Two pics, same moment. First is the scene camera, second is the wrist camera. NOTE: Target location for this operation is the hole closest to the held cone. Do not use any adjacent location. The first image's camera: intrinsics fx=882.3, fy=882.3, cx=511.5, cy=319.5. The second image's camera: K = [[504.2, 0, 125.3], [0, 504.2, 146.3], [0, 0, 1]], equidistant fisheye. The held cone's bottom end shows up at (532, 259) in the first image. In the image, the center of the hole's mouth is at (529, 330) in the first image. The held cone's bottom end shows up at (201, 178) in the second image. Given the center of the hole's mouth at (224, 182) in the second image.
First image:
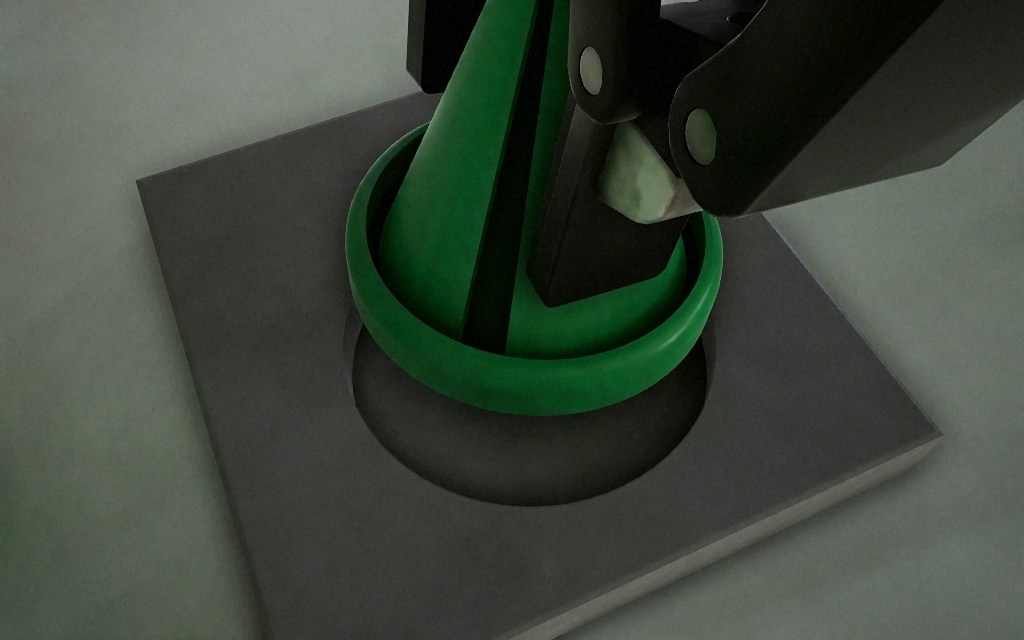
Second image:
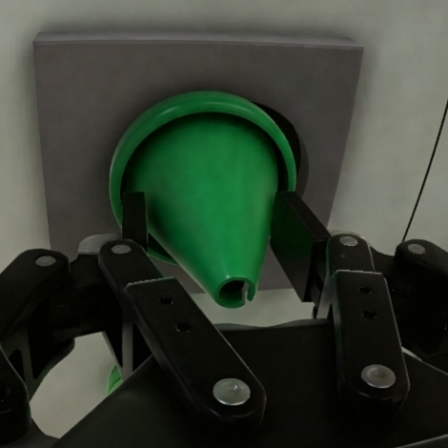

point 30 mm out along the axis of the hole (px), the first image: (529, 230)
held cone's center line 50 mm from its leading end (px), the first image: (556, 40)
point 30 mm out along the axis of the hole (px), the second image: (239, 226)
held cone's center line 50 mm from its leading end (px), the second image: (224, 254)
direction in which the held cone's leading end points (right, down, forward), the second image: [0.00, -0.39, 0.92]
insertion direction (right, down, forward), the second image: [-0.01, -0.46, 0.89]
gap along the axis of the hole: 6.6 mm
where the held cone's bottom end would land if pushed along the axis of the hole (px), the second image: (199, 170)
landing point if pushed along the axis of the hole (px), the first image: (532, 279)
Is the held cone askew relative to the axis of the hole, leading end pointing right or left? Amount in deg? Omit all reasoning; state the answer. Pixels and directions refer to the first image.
left, 4 degrees
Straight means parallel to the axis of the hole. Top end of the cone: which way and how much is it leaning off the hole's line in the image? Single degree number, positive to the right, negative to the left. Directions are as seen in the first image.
4°
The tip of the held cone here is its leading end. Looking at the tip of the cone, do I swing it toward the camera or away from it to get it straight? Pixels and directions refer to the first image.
Away
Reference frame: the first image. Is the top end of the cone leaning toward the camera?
No
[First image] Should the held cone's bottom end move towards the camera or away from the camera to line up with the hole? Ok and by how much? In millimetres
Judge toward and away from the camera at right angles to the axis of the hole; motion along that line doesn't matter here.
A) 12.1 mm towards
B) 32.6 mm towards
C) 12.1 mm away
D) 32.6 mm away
A
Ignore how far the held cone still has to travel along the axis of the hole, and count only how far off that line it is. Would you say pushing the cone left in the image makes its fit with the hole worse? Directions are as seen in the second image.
Yes
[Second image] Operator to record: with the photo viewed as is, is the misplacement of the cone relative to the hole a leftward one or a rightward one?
Leftward
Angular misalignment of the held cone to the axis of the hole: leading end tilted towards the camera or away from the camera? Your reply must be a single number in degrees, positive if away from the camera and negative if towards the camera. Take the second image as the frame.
4
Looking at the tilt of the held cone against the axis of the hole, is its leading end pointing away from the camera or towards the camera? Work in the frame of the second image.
away
